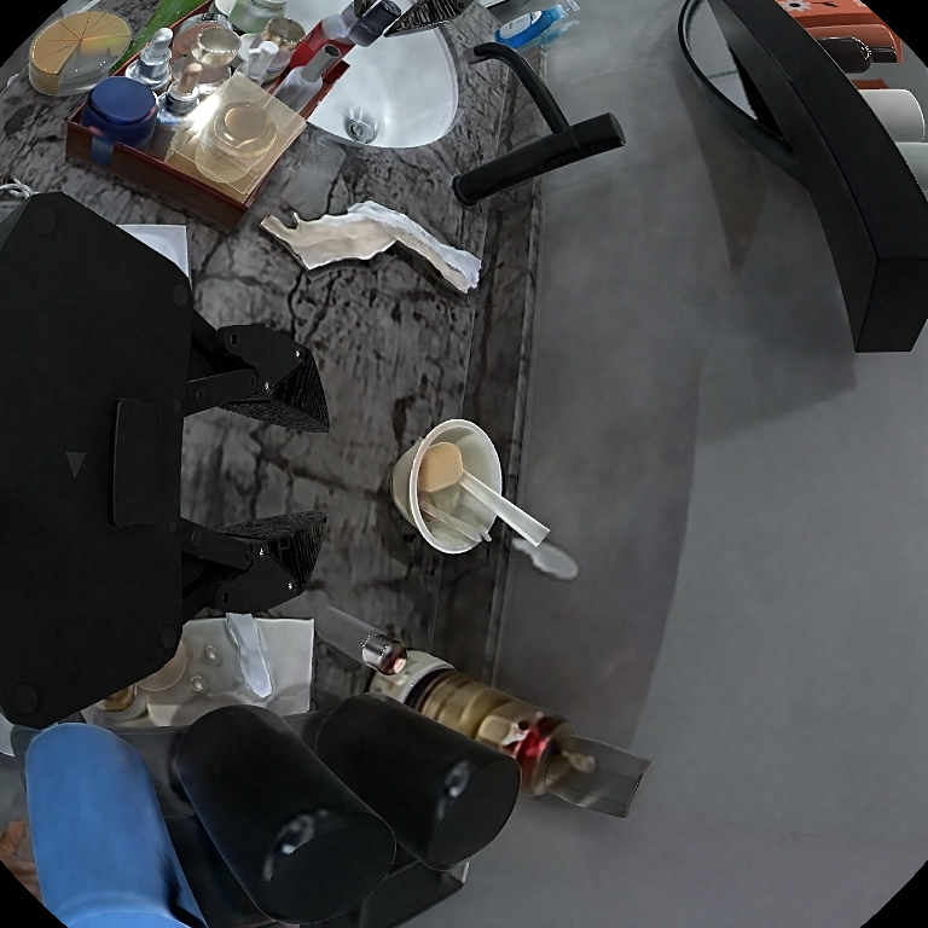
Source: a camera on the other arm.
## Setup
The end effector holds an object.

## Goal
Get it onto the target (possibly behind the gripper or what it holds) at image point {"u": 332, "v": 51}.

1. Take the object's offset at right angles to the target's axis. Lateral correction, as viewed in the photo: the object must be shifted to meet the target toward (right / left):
Left
